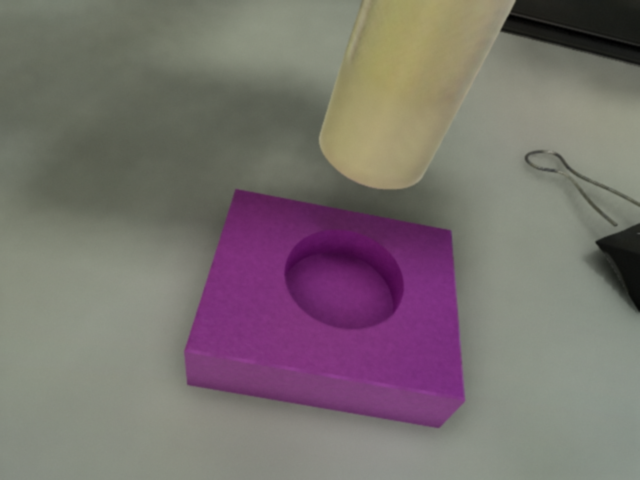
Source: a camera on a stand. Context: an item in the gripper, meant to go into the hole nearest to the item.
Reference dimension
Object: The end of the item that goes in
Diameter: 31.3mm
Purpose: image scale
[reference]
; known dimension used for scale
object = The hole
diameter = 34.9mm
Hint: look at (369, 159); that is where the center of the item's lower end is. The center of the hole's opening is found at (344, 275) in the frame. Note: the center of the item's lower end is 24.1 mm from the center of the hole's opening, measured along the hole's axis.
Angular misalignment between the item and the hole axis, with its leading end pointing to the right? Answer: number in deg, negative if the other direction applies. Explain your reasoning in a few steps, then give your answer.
Leading end at (369, 159)
30 mm back along its center line: (410, 61)
If it were straight, that would be at (399, 64)
The difference has a component of 9.5 px to the right
At about 4.18 px/mm, that's 9.5 / 4.18 = 2.3 mm
Its rear end leans asin(2.3 / 30) = 4° that way, so its leading end points to the left
Final answer: -4

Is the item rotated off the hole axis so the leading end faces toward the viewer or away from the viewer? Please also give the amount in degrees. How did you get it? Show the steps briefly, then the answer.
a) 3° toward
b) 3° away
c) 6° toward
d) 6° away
If it were straight, the item would be seen about 51° from end-on
It's seen about 57° from end-on
Its rear end leans 57 - 51 = 6° away from the viewer, so its leading end points toward the viewer
Final answer: c

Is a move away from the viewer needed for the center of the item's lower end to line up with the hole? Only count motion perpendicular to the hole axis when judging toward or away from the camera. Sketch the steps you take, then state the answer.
Leading end at (369, 159), hole at (344, 275)
Gap along the axis ≈ 24.1 mm
Pushed straight in, it lands at (352, 216)
Its miss has a component of 58.7 px away from the viewer
Scale that way ≈ 2.48 px/mm
Offset = 58.7 / 2.48 = 23.7 mm
Final answer: no

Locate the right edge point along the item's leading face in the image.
(417, 177)

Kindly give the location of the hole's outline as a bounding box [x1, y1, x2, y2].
[284, 229, 403, 329]

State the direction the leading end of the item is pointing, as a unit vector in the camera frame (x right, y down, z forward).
[-0.26, 0.68, 0.68]

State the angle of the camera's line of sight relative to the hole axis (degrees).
38°

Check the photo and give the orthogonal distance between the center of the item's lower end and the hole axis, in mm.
23.9 mm
